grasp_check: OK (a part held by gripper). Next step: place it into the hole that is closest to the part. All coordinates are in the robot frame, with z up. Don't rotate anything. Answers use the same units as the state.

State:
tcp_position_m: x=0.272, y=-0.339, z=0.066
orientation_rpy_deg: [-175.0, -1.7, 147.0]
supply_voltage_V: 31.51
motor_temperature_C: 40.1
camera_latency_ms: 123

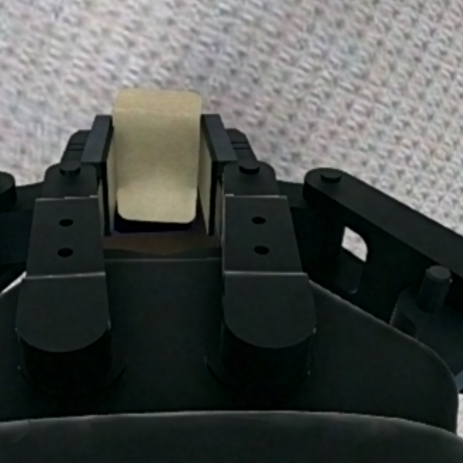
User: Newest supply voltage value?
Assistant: 31.51 V
